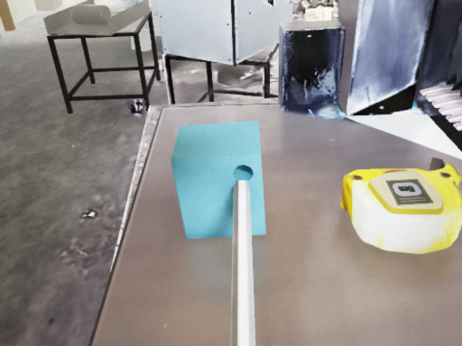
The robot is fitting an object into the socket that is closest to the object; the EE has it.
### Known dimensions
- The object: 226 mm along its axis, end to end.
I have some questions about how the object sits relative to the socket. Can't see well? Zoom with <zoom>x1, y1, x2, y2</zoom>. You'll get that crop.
<zoom>190, 120, 290, 220</zoom>
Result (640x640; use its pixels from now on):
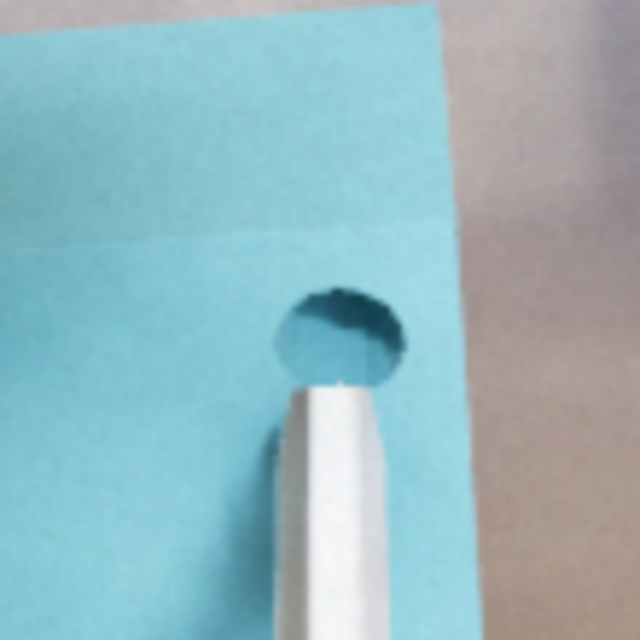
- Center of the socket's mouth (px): (338, 343)
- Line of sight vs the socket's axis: 33°
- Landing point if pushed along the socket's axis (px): (330, 384)

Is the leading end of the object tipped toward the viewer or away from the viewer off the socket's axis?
Away

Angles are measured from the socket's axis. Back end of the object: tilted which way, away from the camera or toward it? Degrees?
Toward the camera, 2°
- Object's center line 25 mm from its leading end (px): (327, 579)
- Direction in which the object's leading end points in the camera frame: [0.03, -0.52, 0.86]
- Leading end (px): (330, 389)

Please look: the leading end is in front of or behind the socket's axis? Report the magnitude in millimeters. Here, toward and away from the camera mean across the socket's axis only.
Behind, 3.8 mm
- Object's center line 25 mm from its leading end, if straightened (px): (332, 588)
